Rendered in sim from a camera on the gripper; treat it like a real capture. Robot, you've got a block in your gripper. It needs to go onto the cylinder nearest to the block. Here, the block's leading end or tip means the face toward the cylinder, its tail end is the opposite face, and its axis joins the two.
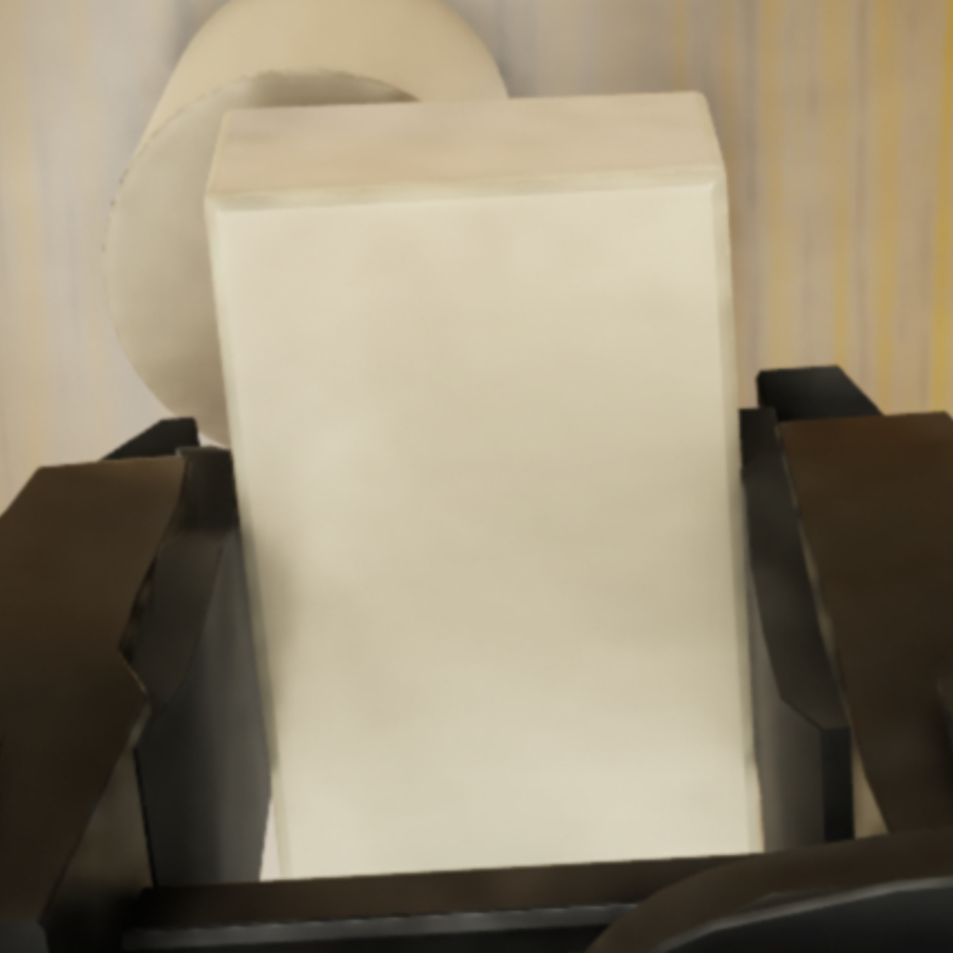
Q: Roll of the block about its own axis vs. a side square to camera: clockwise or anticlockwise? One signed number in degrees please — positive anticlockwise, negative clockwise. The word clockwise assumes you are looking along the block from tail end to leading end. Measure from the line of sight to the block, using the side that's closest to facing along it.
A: 4

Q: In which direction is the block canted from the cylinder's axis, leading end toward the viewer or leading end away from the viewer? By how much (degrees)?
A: toward, 2°

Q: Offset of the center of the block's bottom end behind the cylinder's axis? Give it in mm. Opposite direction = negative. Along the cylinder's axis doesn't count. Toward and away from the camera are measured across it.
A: 12

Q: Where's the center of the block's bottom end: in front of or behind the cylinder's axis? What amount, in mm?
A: behind, 12 mm

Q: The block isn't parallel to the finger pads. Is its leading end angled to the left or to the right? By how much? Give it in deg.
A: 0°

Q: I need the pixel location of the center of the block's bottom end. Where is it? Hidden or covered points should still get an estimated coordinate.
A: (500, 523)

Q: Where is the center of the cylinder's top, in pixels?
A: (308, 273)

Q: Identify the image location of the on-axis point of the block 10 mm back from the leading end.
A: (500, 606)

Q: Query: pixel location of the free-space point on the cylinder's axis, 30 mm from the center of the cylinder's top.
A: (270, 469)

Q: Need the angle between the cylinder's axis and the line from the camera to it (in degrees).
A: 22°

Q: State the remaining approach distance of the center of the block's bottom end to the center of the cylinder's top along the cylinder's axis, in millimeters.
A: 11 mm

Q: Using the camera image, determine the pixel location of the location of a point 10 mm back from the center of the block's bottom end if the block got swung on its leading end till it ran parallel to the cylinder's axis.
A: (502, 601)

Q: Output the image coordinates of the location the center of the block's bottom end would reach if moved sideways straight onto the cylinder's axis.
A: (296, 335)

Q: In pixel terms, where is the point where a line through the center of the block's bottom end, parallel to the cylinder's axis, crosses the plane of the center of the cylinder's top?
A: (498, 450)
